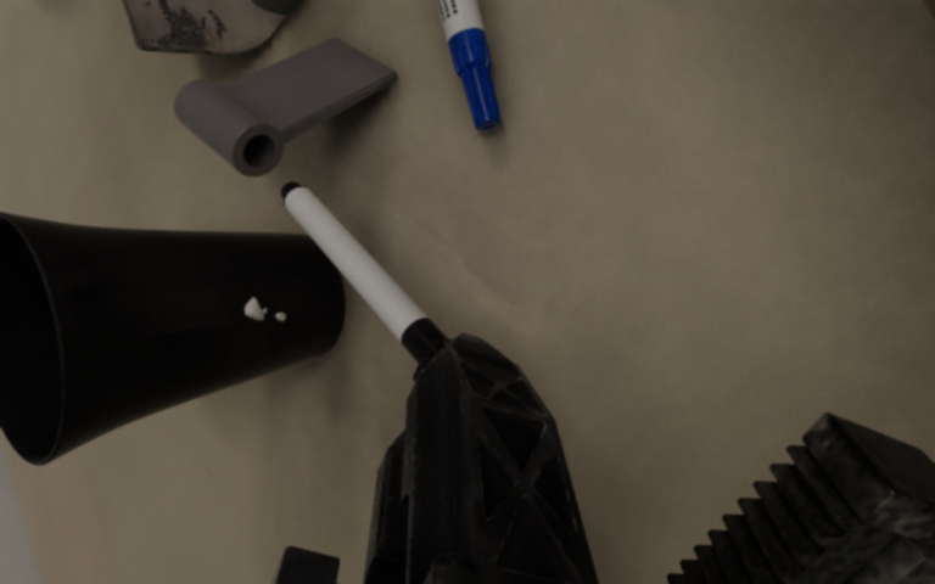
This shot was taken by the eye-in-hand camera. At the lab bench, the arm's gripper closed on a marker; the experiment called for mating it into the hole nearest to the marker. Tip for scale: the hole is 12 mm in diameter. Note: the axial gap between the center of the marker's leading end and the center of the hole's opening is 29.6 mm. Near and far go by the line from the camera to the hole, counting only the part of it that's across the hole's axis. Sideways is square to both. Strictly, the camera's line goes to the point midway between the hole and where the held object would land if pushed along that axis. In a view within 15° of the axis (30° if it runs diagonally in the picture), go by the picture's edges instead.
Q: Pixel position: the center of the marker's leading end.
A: [290, 191]

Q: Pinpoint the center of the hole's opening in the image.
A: [259, 151]

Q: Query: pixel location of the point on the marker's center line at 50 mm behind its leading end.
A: [372, 283]

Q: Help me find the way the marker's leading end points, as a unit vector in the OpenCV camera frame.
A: [-0.60, -0.59, 0.54]

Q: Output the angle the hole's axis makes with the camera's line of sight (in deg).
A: 40°

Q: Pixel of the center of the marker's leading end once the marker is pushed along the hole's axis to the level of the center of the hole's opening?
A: [240, 151]

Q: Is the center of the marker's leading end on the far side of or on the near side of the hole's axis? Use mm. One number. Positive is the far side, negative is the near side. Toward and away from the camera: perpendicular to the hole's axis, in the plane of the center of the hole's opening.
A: -6.0

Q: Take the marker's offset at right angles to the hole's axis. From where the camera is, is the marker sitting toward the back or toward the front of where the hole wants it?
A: front

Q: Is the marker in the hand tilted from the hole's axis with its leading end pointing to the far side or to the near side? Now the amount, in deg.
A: far side, 6°

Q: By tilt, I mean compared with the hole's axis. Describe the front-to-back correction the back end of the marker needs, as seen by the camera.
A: Leaning away from the camera

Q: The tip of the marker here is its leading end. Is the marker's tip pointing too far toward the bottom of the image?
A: No

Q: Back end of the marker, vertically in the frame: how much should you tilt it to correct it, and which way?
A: 6°, up
